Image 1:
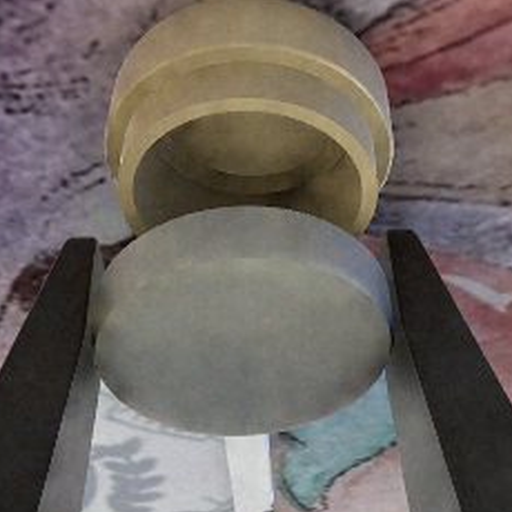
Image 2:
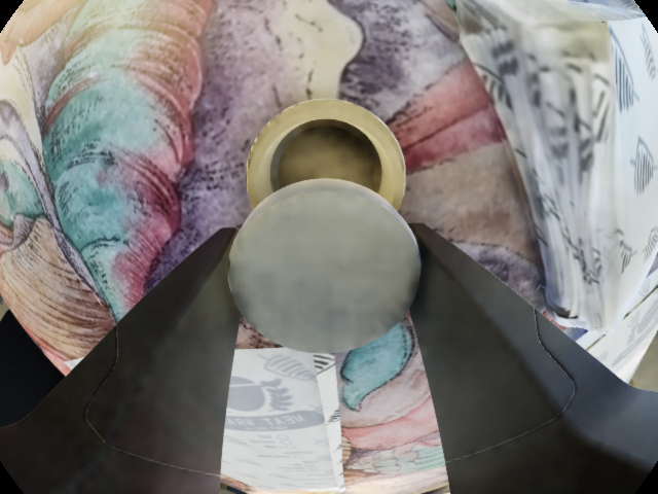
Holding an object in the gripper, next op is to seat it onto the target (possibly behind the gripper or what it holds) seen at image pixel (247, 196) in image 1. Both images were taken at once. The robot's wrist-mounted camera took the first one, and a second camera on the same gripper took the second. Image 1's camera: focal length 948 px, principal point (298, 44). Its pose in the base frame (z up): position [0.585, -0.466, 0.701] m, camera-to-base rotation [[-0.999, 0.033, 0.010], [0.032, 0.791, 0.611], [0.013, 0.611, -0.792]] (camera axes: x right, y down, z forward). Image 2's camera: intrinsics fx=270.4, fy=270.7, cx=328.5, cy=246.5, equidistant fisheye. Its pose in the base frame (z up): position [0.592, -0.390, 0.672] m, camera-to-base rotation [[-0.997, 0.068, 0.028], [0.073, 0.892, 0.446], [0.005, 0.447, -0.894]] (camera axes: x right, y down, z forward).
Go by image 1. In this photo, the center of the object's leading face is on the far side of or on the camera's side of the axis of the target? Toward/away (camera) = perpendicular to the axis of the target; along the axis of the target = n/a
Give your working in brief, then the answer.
Image 1: leading end at (243, 304), target at (247, 196)
Image 2: leading end at (324, 267), target at (325, 188)
Let g be the gap along the axis, d the offset away from image 1's camera, and s the offset to the right in image 1
s ≈ 0.0 mm
In image 1 it looks 14.4 mm out along the axis: 0.73 g + 0.68 d = 14.4
In image 2 it looks 16.9 mm out along the axis: 0.25 g + 0.97 d - 0.02 s = 16.9
Solving: g = 4.6 mm, d = 16.2 mm
Answer: far side
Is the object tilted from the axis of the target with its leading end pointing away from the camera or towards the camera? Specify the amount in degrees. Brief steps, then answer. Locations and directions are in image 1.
If it were straight, the object would be seen about 53° from end-on
It's seen about 53° from end-on
Its rear end leans 53 - 53 = 0°
Answer: 0°
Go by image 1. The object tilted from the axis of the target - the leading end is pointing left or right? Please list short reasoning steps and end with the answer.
Leading end at (243, 304)
10 mm back along its center line: (244, 368)
If it were straight, that would be at (240, 368)
The difference has a component of 4.0 px right
At about 7.86 px/mm, that's 4.0 / 7.86 = 0.5 mm
Its rear end leans asin(0.5 / 10) = 3° that way, so its leading end points left
Answer: left
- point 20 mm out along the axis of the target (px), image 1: (242, 328)
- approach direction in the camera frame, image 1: [-0.01, -0.61, 0.79]
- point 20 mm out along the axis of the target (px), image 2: (324, 224)
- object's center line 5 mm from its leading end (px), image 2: (325, 279)
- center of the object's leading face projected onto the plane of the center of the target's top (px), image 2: (324, 257)
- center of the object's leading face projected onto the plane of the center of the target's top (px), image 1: (244, 277)
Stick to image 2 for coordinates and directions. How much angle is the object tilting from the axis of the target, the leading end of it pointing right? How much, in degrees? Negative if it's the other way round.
-3
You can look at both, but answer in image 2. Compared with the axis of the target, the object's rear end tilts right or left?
right
